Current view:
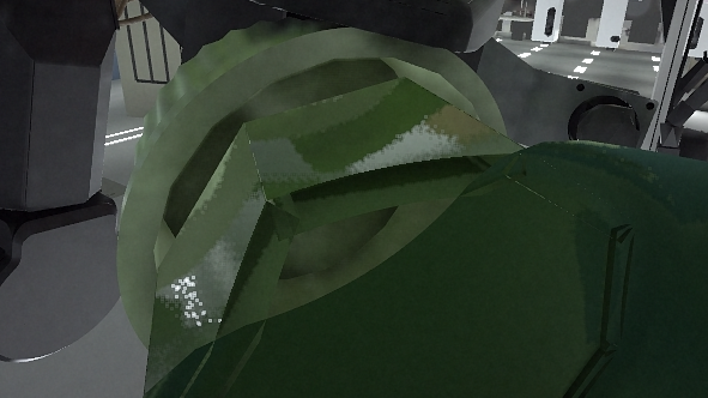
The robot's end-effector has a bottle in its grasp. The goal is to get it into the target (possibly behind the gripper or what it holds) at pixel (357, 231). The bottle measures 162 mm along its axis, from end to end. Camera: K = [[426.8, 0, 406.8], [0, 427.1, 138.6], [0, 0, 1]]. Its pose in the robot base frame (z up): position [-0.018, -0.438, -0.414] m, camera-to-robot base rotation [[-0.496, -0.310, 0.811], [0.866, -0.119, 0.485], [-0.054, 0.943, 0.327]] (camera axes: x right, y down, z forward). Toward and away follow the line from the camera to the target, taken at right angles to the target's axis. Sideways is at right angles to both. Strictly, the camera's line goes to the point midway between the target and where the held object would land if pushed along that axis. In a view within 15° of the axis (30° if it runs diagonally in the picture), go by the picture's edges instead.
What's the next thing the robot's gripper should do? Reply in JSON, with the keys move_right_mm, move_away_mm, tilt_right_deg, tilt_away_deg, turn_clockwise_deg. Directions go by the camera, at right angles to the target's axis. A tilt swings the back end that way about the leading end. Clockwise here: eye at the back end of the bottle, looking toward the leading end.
{"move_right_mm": 0.5, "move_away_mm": 0.2, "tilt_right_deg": 5, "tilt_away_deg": 1, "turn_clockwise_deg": 0}
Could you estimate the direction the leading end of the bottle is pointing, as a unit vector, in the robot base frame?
[1.00, 0.09, -0.04]
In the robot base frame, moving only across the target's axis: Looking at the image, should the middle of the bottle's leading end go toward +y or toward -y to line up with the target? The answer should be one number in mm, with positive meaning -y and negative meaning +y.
-0.5
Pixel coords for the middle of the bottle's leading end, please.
[365, 251]
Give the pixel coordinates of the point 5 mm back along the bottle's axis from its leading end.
[391, 295]
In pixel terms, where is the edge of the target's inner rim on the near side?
[246, 92]
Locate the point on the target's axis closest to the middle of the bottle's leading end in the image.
[372, 249]
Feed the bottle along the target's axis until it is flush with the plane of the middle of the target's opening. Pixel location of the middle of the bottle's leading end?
[351, 233]
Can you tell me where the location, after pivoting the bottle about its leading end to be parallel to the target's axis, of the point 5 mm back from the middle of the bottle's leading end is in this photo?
[397, 291]
